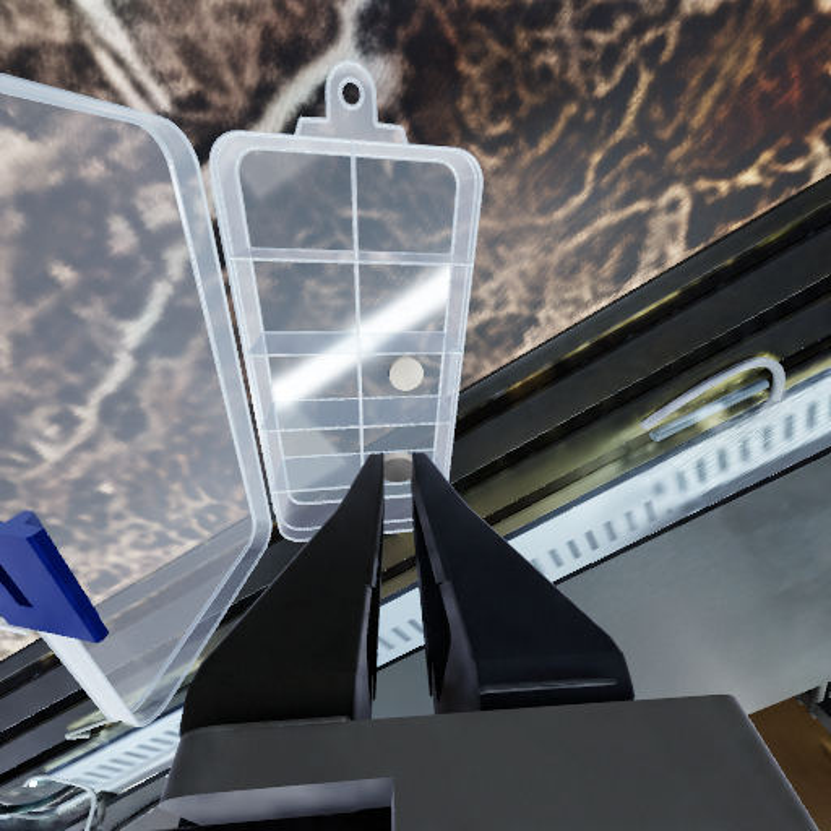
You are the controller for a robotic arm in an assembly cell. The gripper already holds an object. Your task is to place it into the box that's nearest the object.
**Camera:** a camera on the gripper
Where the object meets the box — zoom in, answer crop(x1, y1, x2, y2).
crop(280, 330, 520, 570)
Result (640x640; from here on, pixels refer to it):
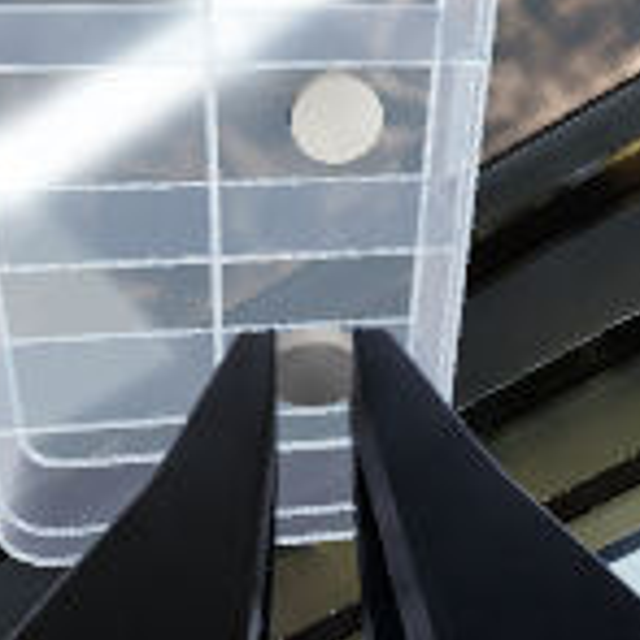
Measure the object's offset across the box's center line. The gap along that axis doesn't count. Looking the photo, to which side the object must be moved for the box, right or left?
Right
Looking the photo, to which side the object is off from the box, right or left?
Left
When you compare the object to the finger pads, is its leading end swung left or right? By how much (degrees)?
left, 1°
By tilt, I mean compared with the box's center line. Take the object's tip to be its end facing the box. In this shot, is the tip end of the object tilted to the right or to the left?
It's tilted to the right.
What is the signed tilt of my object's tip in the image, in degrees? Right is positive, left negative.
7°
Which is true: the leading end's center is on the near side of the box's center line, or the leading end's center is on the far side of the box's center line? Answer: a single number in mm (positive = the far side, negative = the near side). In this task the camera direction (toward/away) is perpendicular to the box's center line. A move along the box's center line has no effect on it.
-3
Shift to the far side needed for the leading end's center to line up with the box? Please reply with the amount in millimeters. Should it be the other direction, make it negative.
3
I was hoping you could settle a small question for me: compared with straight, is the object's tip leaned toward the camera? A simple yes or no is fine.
Yes
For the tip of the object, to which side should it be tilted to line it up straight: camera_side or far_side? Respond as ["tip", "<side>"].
["tip", "far_side"]
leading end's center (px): (313, 352)
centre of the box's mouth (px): (340, 335)
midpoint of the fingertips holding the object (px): (314, 364)
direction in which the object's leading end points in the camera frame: [-0.08, -0.67, 0.73]
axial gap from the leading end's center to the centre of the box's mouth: 6 mm
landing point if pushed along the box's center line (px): (307, 322)
